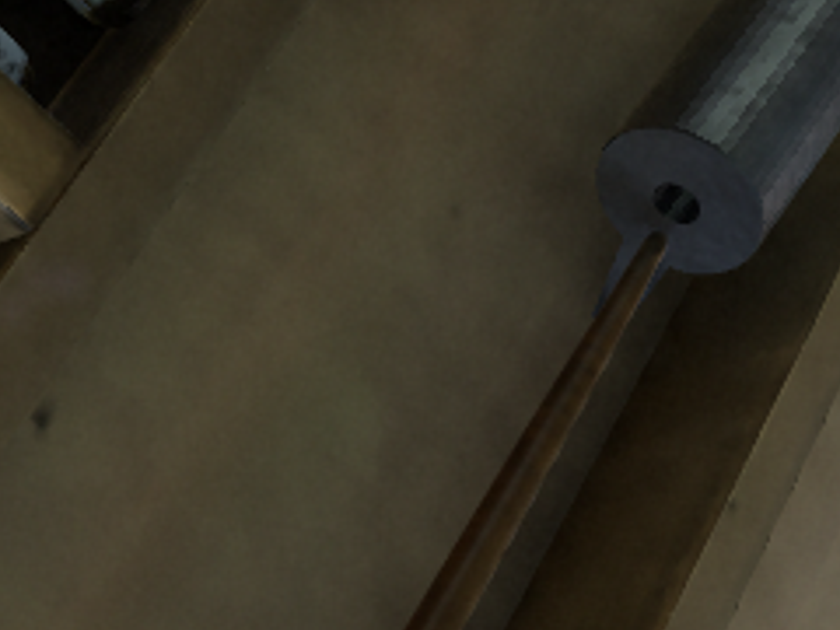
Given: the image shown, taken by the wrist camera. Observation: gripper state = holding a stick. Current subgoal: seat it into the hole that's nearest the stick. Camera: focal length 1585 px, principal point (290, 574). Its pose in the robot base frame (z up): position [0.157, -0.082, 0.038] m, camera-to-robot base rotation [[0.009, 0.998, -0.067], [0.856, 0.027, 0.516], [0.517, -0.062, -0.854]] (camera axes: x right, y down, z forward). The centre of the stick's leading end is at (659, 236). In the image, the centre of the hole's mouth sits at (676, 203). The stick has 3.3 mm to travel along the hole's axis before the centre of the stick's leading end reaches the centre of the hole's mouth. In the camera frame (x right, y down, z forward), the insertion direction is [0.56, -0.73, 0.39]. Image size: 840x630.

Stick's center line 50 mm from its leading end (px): (509, 499)
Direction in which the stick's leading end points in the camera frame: [0.48, -0.77, 0.42]
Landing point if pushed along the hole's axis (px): (670, 221)
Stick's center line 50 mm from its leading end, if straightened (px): (477, 484)
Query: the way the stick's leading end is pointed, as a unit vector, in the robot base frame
[-0.79, 0.61, -0.06]
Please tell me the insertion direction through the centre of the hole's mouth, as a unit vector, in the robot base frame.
[-0.75, 0.67, 0.00]
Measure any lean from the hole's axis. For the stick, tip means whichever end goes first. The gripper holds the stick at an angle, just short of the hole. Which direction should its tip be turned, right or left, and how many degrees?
Right, 5 degrees
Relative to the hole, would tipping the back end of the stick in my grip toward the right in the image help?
No
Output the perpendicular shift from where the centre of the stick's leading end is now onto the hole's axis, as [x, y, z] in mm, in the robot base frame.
[-1.6, -1.7, 3.0]
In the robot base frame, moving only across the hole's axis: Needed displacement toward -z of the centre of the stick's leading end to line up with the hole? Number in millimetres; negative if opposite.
-3.0
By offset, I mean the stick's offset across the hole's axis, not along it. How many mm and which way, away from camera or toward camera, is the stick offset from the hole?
3.7 mm away from the camera.
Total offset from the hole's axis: 3.8 mm
